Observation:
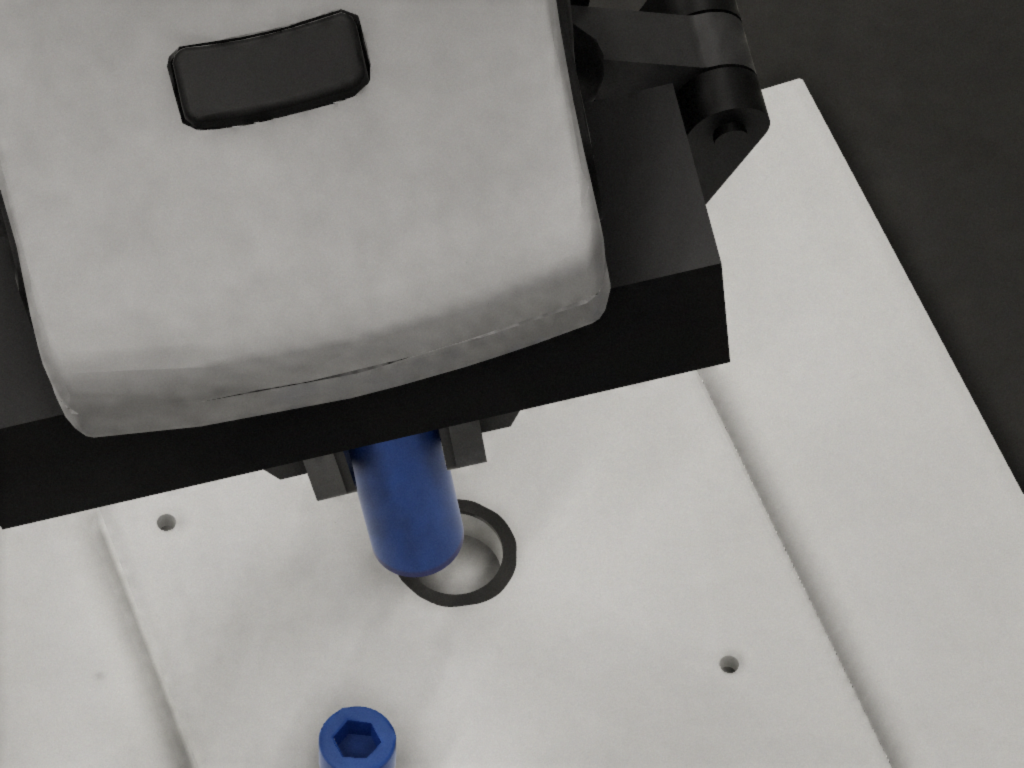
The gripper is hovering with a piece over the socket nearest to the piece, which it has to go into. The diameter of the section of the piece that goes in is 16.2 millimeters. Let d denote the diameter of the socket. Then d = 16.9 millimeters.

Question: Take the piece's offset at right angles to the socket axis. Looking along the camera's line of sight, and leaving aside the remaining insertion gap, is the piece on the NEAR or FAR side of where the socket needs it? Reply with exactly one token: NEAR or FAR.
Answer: NEAR
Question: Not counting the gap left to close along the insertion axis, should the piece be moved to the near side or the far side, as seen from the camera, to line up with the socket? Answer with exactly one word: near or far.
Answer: far
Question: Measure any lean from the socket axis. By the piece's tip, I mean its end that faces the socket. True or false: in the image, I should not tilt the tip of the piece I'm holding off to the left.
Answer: False
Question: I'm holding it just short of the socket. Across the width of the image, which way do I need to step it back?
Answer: To the right.
